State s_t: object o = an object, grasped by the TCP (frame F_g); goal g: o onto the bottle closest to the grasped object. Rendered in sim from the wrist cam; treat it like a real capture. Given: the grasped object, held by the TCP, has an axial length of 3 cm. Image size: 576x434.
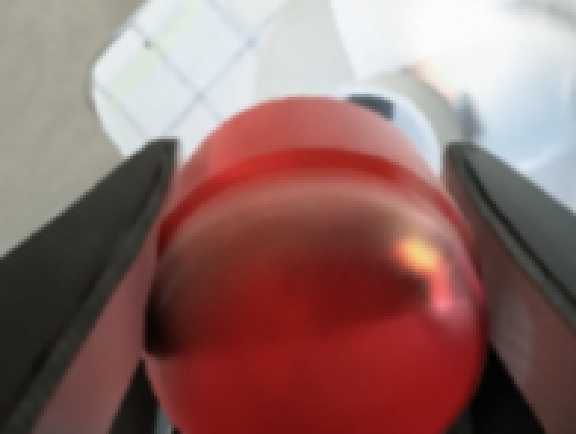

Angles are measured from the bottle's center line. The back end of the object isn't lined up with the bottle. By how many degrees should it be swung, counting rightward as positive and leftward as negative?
-22°
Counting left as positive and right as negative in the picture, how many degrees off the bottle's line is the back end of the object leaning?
-22°
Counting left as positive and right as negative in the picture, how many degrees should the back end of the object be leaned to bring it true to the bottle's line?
22°
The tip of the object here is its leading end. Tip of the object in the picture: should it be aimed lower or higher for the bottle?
lower
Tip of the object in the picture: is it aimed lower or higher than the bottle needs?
higher
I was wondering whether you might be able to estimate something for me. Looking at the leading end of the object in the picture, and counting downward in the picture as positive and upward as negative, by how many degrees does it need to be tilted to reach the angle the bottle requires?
+3°
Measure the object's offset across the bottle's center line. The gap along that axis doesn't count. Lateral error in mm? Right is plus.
3.1 mm
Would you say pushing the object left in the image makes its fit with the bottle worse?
No
